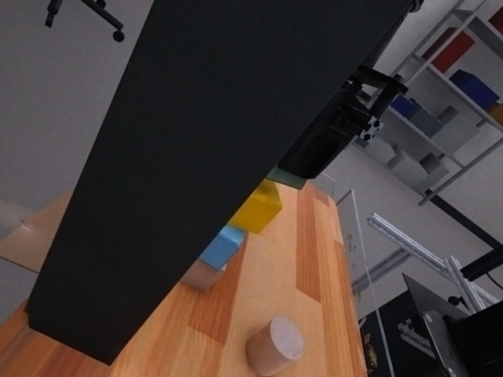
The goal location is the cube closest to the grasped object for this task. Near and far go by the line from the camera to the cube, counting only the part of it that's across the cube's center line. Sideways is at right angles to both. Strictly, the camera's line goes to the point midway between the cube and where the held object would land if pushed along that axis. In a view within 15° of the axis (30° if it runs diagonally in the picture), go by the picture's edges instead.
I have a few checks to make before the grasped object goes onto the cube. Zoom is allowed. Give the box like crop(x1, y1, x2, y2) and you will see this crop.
crop(230, 130, 330, 230)
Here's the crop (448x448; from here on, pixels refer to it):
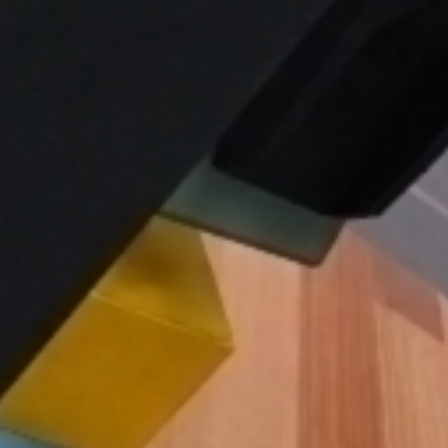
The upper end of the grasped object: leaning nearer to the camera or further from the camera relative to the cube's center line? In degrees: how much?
further, 9°
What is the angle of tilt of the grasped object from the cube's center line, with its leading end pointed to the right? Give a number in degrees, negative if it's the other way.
13
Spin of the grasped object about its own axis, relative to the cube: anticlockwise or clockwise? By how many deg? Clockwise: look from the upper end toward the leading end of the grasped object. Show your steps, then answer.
Across its leading end, its midline runs from (105, 166) to (284, 228)
Matched to the cube, that would run from (107, 168) to (282, 226)
So it's rolled about 3° clockwise
So: clockwise, 3°
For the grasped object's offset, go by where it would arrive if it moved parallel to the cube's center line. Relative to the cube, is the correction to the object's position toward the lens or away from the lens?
Toward the lens
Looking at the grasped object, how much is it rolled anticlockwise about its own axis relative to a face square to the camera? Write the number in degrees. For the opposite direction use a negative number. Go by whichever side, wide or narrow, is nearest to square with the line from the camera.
28
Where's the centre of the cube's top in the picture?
(146, 252)
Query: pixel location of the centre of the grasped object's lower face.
(197, 198)
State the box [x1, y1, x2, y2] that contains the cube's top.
[53, 157, 242, 349]
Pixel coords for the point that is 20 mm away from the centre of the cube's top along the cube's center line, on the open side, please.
(229, 156)
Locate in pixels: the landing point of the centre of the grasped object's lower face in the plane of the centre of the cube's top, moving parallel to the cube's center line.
(153, 250)
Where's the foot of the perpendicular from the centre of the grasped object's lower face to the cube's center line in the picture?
(191, 199)
